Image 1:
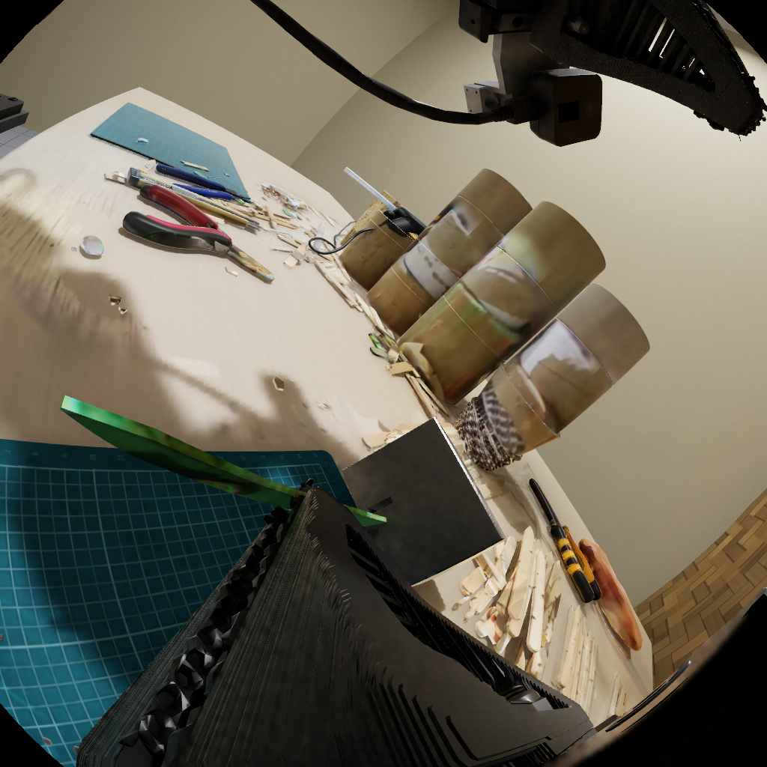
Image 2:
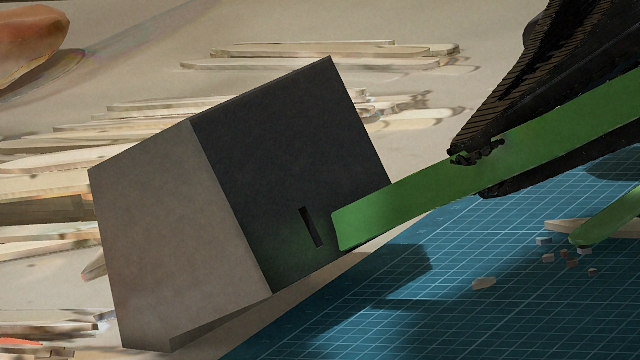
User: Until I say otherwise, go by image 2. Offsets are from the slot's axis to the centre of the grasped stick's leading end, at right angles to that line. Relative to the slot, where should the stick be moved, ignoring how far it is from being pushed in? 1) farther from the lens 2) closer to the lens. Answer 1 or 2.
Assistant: 2
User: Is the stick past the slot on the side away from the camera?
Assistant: Yes
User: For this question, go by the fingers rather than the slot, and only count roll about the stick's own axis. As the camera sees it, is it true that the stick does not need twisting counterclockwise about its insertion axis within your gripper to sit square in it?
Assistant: No
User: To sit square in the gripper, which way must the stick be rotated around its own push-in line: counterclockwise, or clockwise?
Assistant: It must be rotated counterclockwise, by 24 degrees.
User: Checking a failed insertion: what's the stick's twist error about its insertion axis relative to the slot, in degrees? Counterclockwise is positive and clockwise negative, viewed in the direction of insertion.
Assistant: -15°
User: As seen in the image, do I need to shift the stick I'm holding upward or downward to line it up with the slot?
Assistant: upward
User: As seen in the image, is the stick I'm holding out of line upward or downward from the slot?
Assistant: downward
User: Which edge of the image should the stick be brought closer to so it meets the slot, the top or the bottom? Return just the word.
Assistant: top
